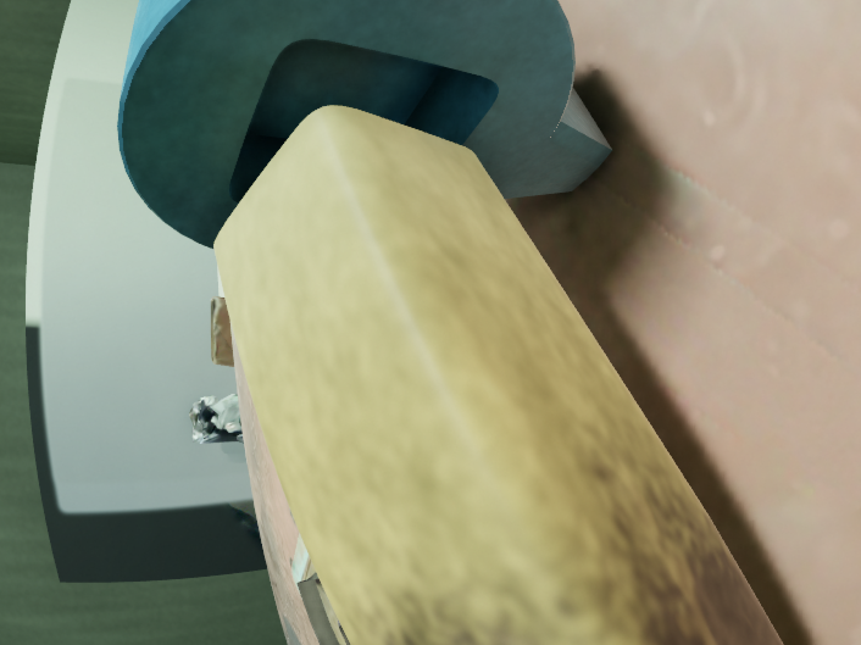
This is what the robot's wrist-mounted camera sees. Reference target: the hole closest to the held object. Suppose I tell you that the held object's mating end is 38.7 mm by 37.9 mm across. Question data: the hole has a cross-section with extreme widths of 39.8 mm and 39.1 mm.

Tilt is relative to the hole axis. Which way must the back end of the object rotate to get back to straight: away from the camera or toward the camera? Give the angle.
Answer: Toward the camera, 2°

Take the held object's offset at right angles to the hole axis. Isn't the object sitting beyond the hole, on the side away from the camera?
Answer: Yes

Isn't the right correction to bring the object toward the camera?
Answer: Yes

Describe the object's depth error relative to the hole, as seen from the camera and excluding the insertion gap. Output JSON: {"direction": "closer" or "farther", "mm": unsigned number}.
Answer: {"direction": "farther", "mm": 5.2}

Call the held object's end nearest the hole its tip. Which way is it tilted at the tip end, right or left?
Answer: left

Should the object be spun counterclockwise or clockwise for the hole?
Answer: Counterclockwise

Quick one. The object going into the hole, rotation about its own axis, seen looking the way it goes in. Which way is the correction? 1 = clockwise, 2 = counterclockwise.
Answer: 2

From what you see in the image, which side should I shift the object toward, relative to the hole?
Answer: The right
